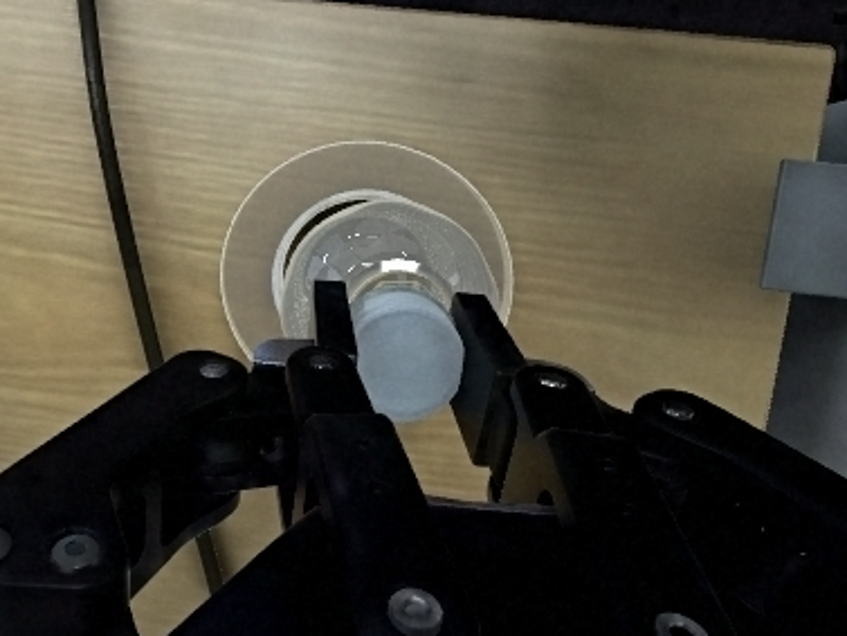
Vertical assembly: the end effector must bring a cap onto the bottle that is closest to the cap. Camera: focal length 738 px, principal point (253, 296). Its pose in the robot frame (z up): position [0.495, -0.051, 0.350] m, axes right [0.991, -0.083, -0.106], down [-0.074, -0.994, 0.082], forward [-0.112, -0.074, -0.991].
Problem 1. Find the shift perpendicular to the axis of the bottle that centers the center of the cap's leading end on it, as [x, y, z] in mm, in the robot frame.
[2.6, 3.8, 0.0]

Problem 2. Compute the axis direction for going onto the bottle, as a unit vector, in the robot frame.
[0.00, 0.00, -1.00]

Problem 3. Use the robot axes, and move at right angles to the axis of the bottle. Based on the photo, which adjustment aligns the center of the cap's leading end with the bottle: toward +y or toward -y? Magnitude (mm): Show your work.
Move to the right ≈ 2.2 mm, along [1.00, -0.08, 0.00]
Move toward the bottom of the picture ≈ -4.0 mm, along [-0.08, -1.00, 0.00]
y: 2.2 × -0.08 + -4.0 × -1.0 = 3.8 mm
So: +y, 3.8 mm

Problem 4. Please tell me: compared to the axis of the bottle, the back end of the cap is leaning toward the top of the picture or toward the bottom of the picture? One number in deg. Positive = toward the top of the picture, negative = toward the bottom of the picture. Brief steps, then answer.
Leading end at (393, 347)
10 mm back along its center line: (401, 363)
If it were straight, that would be at (397, 354)
The difference has a component of 8.2 px toward the bottom of the picture
At about 4.69 px/mm, that's 8.2 / 4.69 = 1.7 mm
Its back end leans asin(1.7 / 10) = 10° that way, so its leading end points toward the top of the picture
So: -10

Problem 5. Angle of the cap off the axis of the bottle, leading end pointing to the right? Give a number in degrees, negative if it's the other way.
-5

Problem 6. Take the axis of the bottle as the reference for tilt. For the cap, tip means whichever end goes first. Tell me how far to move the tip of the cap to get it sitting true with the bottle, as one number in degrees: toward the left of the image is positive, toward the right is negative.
-5°

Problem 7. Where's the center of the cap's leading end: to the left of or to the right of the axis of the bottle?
Left

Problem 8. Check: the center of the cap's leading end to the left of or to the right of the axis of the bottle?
Left

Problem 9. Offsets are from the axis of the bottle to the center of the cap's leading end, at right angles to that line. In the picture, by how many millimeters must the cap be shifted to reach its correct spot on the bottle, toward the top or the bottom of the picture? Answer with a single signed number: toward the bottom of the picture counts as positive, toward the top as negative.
-4.0 mm

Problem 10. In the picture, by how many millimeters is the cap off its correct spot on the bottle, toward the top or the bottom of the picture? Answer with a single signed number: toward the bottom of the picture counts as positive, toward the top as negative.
+4.0 mm

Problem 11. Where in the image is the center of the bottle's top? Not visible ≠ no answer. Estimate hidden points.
(401, 327)

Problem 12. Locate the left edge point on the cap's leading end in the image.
(329, 348)

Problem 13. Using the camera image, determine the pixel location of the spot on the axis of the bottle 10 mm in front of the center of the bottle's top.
(406, 332)

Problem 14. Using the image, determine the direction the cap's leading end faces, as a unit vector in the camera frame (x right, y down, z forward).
[0.03, -0.26, 0.97]

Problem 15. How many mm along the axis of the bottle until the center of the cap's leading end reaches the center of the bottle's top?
Unclear when looking along the axis: roughly 1 to 19 mm. A side view would settle it.

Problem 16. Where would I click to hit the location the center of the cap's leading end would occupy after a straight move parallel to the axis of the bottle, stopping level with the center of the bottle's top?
(391, 344)

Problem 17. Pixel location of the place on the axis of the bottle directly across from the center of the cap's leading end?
(404, 330)
